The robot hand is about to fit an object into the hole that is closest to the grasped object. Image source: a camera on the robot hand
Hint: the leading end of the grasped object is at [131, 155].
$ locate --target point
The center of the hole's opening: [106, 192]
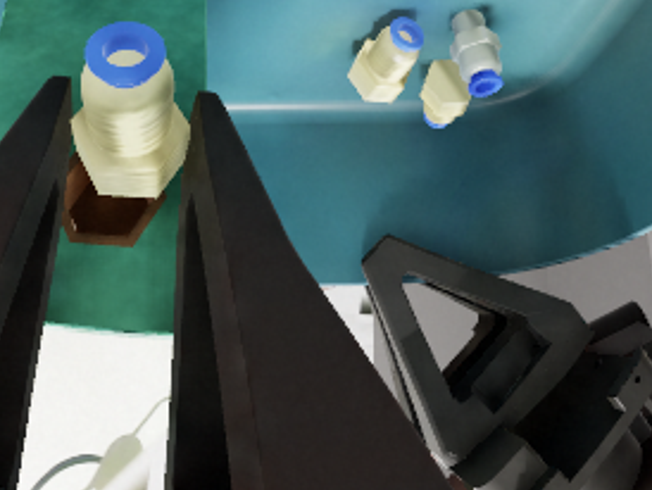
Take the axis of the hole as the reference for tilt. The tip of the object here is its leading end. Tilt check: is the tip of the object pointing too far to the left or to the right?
left

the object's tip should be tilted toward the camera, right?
no

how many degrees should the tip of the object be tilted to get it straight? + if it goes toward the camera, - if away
-10°

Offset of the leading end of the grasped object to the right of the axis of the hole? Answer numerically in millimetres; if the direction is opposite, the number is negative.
+5.9

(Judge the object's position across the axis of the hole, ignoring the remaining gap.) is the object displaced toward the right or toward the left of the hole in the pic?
toward the right

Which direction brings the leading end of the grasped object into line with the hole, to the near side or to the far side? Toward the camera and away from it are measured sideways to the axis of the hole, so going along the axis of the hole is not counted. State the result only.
far side

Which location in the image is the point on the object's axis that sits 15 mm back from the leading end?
[128, 99]

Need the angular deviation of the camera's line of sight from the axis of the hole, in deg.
19 degrees

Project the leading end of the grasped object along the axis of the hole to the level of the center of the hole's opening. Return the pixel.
[135, 192]
